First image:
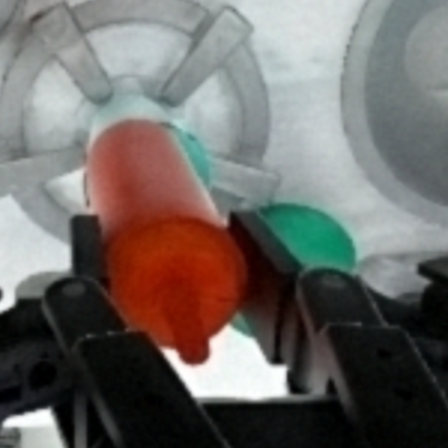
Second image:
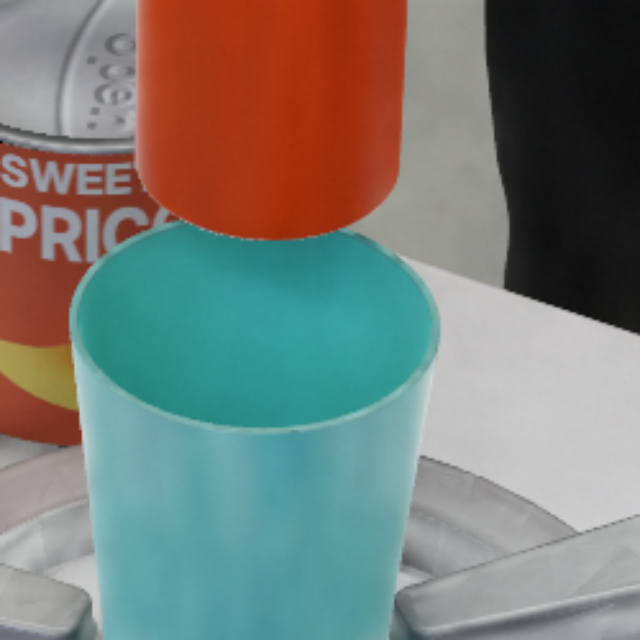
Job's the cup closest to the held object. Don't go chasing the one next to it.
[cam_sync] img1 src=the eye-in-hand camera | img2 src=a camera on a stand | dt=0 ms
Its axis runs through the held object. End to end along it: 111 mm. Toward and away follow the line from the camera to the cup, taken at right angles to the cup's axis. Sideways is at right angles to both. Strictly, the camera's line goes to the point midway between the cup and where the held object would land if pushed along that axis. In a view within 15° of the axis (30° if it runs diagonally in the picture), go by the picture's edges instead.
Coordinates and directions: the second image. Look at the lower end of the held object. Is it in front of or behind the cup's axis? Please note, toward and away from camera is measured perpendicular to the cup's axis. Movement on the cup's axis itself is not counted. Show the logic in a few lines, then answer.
The second image: leading end at (267, 165), cup at (256, 318)
The first image: leading end at (135, 165), cup at (147, 183)
Let g be the gap along the axis, d the offset away from the second image's camera, and s the offset to the right in the second image
s ≈ 0.8 mm
In the second image it looks 20.1 mm out along the axis: 0.8 g + 0.6 d = 20.1
In the first image it looks -7.5 mm out along the axis: 0.36 g - 0.91 d - 0.19 s = -7.5
Solving: g = 14.7 mm, d = 13.9 mm
Answer: behind
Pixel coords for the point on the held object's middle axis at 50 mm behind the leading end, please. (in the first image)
(153, 223)
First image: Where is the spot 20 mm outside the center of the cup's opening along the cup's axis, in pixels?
(154, 203)
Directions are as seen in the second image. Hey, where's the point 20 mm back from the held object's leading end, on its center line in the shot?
(271, 38)
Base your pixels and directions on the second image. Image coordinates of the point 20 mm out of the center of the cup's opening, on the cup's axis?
(260, 193)
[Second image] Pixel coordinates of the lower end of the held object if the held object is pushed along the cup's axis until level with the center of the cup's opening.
(264, 256)
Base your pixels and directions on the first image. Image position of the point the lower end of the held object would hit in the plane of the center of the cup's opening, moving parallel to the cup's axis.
(131, 152)
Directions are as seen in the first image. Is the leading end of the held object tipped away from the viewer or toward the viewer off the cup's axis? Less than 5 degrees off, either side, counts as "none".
none
